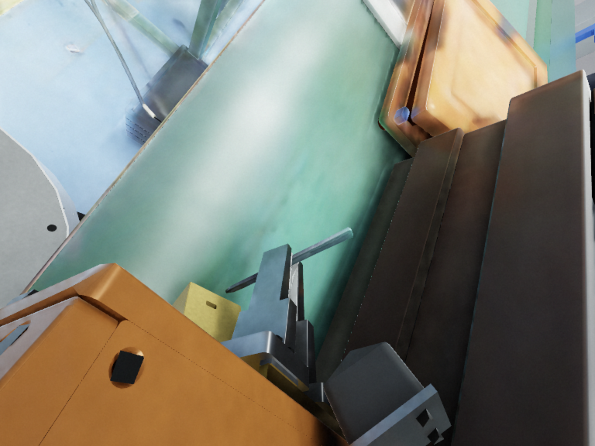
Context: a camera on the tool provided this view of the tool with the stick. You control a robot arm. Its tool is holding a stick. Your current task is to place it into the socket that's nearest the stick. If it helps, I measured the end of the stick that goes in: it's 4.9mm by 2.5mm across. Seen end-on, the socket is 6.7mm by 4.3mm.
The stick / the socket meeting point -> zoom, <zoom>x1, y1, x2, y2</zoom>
<zoom>170, 230, 270, 330</zoom>
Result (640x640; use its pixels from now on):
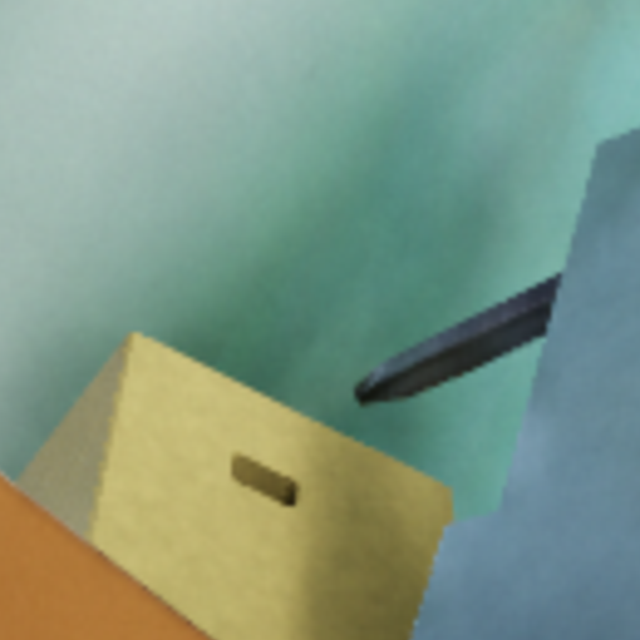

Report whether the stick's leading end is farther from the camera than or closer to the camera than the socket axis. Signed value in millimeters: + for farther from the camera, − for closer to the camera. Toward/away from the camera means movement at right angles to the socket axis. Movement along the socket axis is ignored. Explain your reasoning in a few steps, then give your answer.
Leading end at (359, 396), socket at (265, 480)
Gap along the axis ≈ 8.1 mm
Pushed straight in, it lands at (307, 462)
Its miss has a component of 39.7 px farther from the camera
Scale that way ≈ 5.85 px/mm
Offset = 39.7 / 5.85 = 6.8 mm
So: 6.8

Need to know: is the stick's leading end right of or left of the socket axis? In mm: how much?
Right, 2.0 mm

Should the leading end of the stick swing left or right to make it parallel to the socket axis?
Right

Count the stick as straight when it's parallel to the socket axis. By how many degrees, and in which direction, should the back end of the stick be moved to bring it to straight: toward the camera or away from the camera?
5°, away from the camera

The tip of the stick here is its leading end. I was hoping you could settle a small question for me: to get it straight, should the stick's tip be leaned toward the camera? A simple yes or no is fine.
Yes

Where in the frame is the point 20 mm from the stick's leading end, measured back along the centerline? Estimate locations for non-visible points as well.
(545, 305)

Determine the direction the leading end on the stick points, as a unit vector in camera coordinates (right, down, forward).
[-0.89, 0.44, 0.12]
